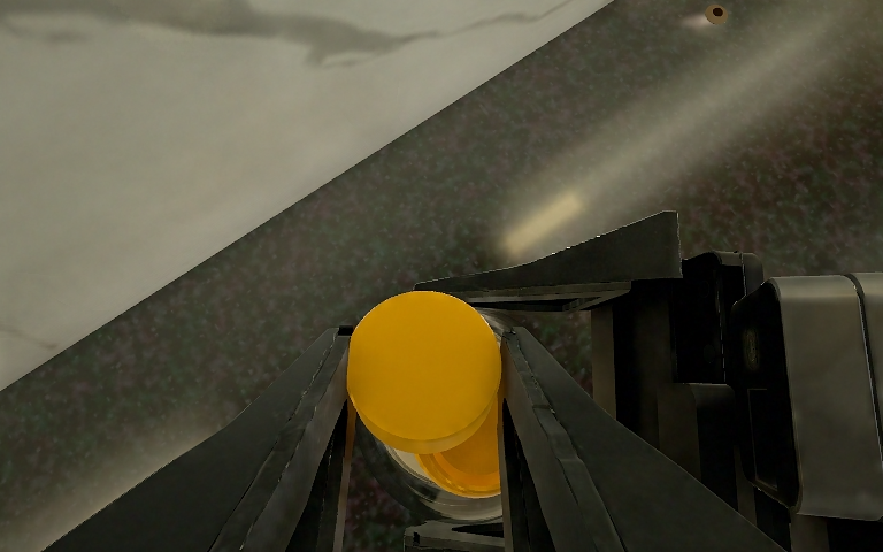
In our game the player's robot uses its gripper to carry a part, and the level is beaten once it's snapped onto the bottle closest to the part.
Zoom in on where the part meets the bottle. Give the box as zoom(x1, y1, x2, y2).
zoom(240, 152, 640, 552)
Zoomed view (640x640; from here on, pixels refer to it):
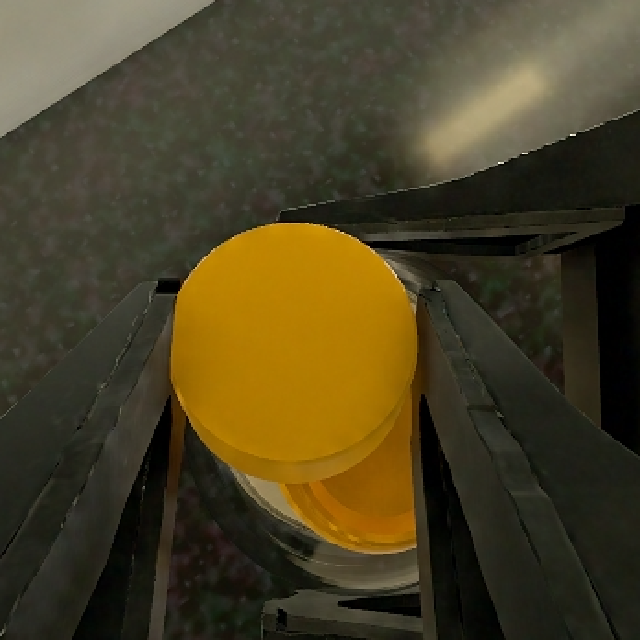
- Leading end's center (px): (293, 363)
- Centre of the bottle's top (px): (385, 445)
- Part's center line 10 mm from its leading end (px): (292, 340)
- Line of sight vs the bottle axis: 7.1 degrees
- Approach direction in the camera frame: [-0.02, 0.21, 0.98]
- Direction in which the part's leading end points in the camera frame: [-0.02, 0.45, 0.89]
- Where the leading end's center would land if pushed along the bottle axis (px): (294, 363)
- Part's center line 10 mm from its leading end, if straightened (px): (291, 362)
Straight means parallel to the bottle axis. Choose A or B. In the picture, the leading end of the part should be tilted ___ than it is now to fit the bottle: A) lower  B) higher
B
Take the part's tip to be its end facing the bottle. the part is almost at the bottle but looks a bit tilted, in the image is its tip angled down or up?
its tip is angled down.
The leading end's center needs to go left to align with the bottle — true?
No
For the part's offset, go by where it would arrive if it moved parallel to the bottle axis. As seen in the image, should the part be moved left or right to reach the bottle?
Right
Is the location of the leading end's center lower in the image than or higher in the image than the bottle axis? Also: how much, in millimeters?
Higher, 10.5 mm
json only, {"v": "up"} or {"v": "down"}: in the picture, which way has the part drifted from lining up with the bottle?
{"v": "up"}
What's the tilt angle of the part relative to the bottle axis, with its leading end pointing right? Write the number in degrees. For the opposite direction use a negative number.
-0.3
